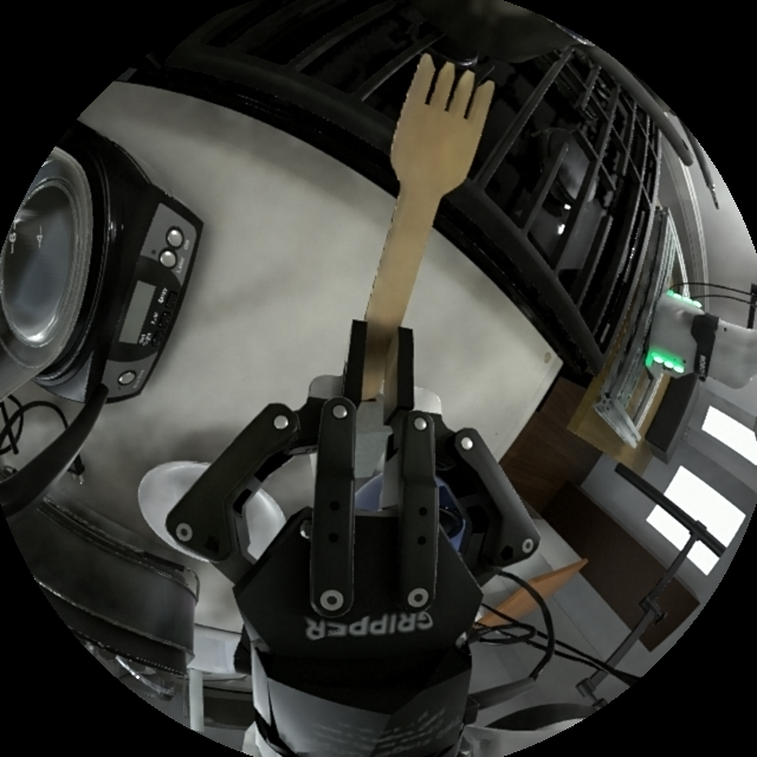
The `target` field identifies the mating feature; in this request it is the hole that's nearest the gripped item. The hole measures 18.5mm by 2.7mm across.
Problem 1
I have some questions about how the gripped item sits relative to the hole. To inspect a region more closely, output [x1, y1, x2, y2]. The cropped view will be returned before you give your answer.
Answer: [290, 320, 410, 440]
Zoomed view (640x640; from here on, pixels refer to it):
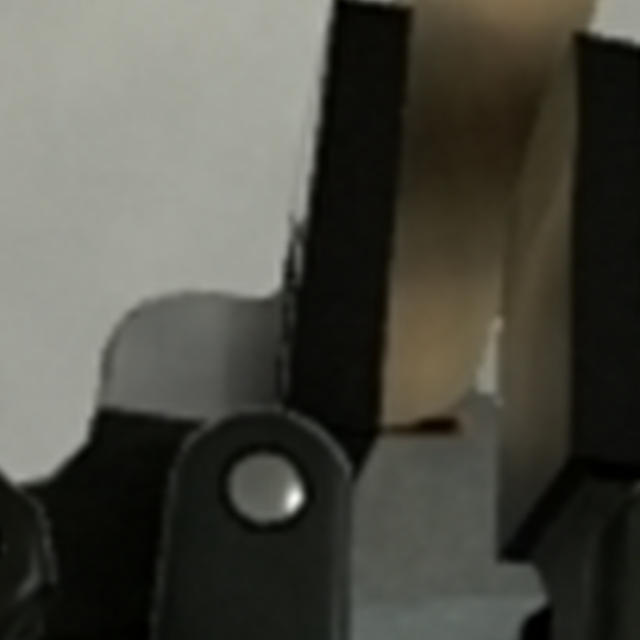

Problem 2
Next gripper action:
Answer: Twist the gripped item 3° counterclockwise, as seen from its rear end. Then slide it straight in.

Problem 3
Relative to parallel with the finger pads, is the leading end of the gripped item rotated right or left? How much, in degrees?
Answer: 0°

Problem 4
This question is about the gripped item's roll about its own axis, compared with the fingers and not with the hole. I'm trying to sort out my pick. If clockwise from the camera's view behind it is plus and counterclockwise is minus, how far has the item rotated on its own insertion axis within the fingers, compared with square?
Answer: -9°

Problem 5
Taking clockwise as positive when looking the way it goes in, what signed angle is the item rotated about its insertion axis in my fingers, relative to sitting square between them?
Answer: -9°
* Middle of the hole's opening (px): [378, 425]
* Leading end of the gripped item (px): [379, 420]
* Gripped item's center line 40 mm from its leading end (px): [463, 122]
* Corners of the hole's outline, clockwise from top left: [291, 415], [458, 416], [463, 435], [295, 435]
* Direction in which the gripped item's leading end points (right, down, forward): [-0.23, 0.69, 0.68]
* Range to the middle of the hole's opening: 15.5 cm

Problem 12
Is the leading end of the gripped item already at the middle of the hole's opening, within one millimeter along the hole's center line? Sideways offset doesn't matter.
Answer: Yes
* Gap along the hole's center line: 0.7 mm
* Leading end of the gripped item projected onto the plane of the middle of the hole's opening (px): [378, 424]
